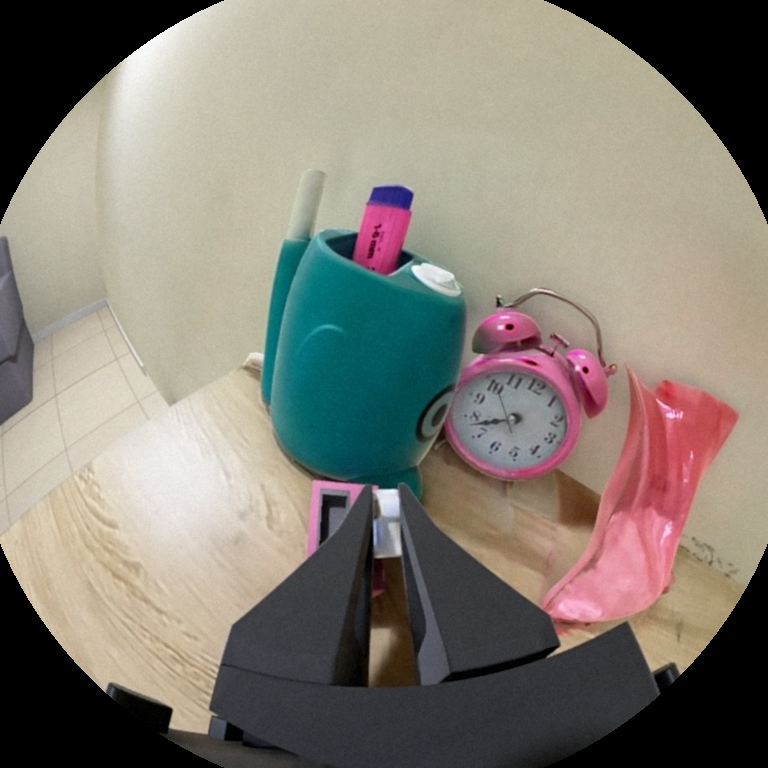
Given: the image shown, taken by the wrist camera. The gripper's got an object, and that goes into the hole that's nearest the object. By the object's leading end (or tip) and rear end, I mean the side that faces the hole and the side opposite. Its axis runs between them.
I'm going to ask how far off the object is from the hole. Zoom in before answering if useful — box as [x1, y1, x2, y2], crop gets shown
[290, 450, 490, 650]
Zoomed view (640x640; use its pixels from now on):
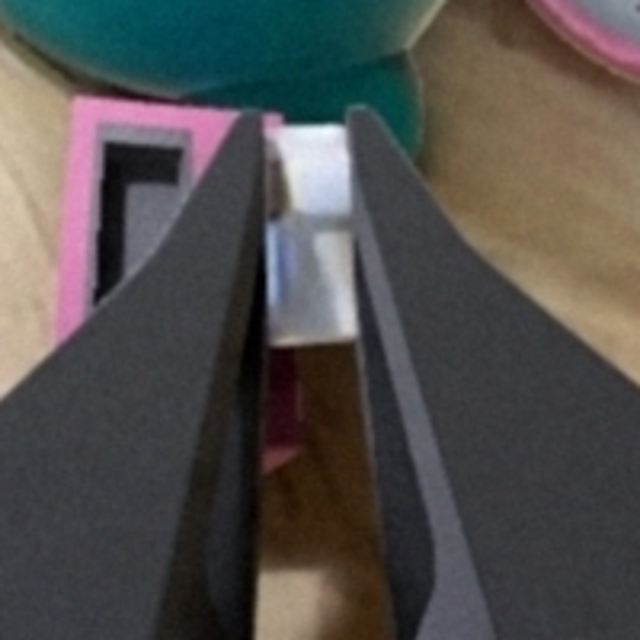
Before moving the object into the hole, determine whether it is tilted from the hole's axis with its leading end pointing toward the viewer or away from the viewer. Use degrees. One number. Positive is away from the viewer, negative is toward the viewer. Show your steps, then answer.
Leading end at x=302, y=242
10 mm back along its center line: x=315, y=225
If it were straight, that would be at x=322, y=211
The difference has a component of 15.3 px toward the viewer
At about 7.65 px/mm, that's 15.3 / 7.65 = 2.0 mm
Its rear end leans asin(2.0 / 10) = 12° that way, so its leading end points away from the viewer
Answer: +12
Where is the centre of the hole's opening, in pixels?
x=140, y=233
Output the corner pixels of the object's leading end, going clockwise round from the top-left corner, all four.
x=257, y=145, x=335, y=144, x=351, y=340, x=267, y=345
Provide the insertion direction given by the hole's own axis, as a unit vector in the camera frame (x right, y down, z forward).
[-0.22, 0.75, 0.62]
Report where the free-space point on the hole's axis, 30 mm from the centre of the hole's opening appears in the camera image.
x=163, y=129
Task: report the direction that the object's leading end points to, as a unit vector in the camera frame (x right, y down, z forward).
[-0.14, 0.63, 0.76]
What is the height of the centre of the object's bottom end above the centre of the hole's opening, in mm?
8.9
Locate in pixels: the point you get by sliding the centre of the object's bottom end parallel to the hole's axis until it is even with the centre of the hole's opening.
x=287, y=265
